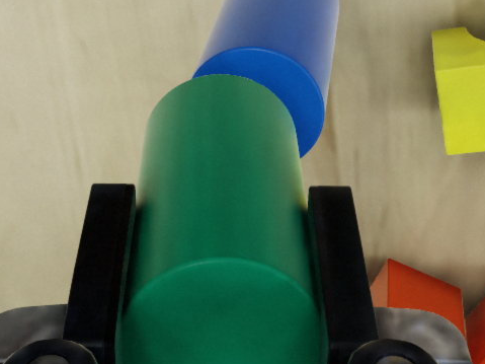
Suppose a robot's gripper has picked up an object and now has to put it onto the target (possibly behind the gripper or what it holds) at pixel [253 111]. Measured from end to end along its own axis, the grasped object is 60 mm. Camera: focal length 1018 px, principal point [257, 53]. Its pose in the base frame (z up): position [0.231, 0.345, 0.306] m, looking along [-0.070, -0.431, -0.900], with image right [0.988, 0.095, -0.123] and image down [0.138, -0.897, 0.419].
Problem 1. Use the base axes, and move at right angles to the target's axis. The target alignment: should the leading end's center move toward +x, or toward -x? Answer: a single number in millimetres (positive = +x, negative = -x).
5
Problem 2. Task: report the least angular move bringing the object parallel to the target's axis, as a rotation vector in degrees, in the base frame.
[2, -9, 0]
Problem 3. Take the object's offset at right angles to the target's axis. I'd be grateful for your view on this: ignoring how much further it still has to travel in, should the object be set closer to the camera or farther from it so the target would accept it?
farther
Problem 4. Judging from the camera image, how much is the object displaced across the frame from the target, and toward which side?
5 mm toward the left
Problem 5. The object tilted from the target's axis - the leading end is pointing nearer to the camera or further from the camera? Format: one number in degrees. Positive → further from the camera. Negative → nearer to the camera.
3.6
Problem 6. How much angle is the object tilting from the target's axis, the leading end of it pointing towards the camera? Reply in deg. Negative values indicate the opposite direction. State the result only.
-3.6
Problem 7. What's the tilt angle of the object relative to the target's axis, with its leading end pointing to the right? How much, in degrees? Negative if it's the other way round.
-8.5
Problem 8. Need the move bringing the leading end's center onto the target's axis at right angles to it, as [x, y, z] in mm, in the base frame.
[4.6, -1.7, 0.0]
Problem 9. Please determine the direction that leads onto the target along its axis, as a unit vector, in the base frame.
[0.00, 0.00, -1.00]
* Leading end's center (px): [220, 142]
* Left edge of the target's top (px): [185, 92]
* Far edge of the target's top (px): [236, 169]
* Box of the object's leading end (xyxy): [144, 72, 296, 207]
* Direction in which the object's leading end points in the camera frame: [-0.04, -0.40, 0.92]
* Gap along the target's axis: 17 mm
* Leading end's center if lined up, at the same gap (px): [242, 153]
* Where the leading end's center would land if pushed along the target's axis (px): [233, 101]
